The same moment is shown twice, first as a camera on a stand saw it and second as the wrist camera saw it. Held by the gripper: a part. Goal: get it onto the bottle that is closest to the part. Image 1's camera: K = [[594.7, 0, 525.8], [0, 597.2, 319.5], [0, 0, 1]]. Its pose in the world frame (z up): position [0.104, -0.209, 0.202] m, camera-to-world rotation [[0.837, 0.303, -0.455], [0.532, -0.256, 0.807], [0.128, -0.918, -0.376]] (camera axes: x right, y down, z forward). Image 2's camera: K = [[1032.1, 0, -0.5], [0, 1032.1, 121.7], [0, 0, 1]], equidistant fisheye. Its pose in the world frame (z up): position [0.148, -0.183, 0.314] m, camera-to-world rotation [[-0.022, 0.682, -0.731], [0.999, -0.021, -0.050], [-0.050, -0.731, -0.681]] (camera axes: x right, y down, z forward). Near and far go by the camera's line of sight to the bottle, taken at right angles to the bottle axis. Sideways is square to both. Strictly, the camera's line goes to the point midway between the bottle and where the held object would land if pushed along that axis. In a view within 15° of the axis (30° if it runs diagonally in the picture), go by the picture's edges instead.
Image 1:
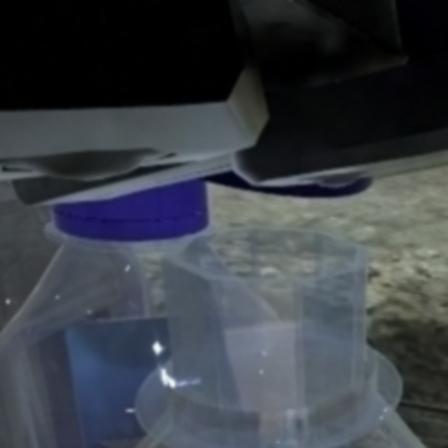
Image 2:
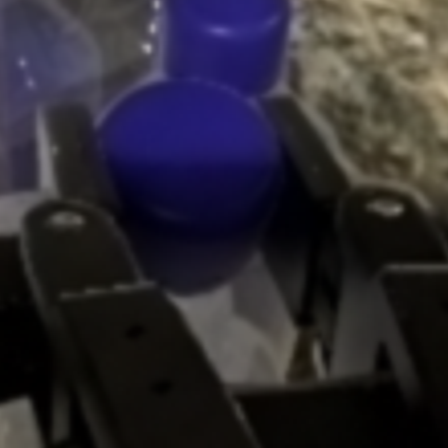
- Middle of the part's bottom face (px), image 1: (251, 153)
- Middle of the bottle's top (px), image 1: (274, 250)
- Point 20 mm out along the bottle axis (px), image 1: (268, 76)
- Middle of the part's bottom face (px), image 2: (173, 218)
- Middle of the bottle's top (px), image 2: (164, 284)
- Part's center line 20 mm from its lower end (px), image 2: (192, 146)
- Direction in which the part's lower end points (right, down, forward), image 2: [0.00, 0.61, 0.80]
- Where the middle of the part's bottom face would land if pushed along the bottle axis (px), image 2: (168, 260)
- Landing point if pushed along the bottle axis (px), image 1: (255, 239)

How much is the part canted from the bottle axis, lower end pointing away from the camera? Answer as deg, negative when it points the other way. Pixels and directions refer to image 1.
6

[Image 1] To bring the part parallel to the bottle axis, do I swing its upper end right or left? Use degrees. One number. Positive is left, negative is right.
8

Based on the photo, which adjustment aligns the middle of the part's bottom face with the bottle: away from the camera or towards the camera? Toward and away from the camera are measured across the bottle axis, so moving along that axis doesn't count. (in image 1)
Towards

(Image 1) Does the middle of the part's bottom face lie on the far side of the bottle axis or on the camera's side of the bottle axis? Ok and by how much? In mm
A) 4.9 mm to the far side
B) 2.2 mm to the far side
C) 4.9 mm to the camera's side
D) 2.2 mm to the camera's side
A
